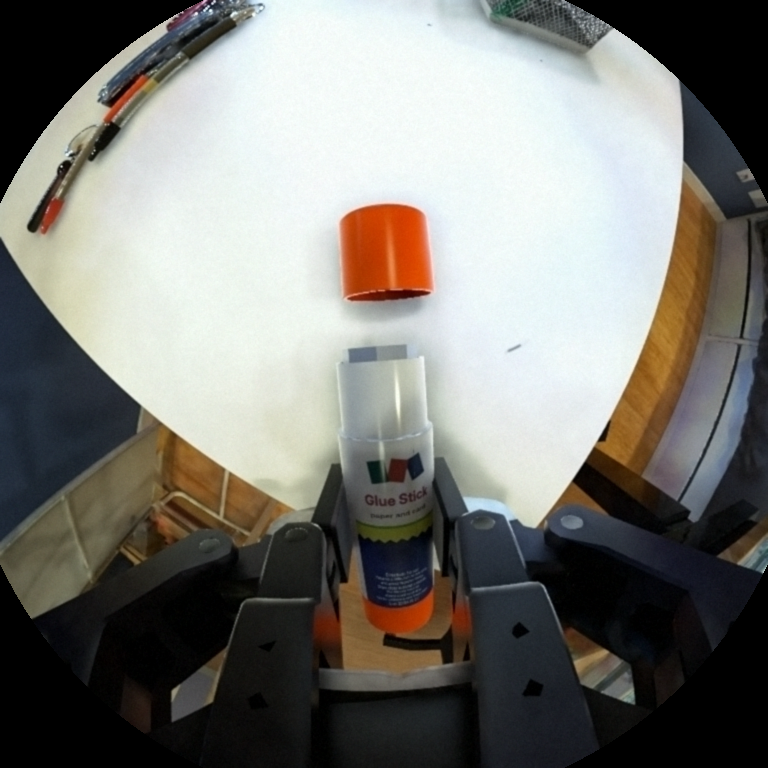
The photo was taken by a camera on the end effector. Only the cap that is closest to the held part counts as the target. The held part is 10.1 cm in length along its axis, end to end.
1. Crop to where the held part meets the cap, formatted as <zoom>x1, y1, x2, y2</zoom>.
<zoom>200, 160, 640, 600</zoom>
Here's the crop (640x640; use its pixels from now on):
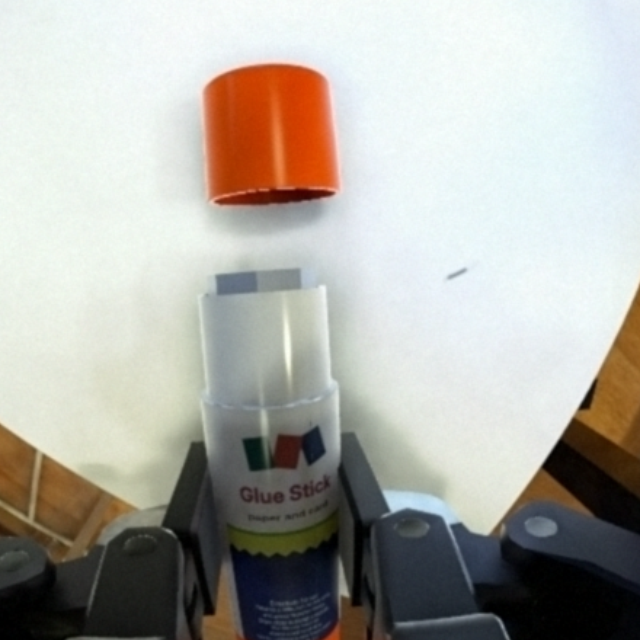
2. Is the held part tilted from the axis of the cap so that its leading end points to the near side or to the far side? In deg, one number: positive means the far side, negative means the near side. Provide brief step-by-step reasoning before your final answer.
If it were straight, the held part would be seen about 93° from end-on
It's seen about 89° from end-on
Its tail end leans 93 - 89 = 4° to the near side, so its leading end points to the far side
=> 4
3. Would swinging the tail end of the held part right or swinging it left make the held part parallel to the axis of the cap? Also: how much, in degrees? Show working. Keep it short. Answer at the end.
Leading end at [260, 271]
50 mm back along its center line: [277, 505]
If it were straight, that would be at [277, 497]
The difference has a component of 0.5 px left
At about 4.52 px/mm, that's 0.5 / 4.52 = 0.1 mm
Its tail end leans asin(0.1 / 50) = 0° that way
=> 0°
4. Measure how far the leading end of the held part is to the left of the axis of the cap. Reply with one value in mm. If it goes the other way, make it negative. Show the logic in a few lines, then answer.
Leading end at [260, 271], cap at [274, 197]
Gap along the axis ≈ 14.9 mm
Pushed straight in, it lands at [254, 194]
Its miss has a component of 19.9 px left
Scale that way ≈ 5.02 px/mm
Offset = 19.9 / 5.02 = 4.0 mm
=> 4.0
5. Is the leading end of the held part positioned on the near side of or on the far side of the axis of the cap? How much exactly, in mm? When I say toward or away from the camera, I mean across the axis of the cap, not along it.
Hard to tell from this view: somewhere between 14.0 mm to the near side and 3.0 mm to the near side. A closer look or another angle would help.
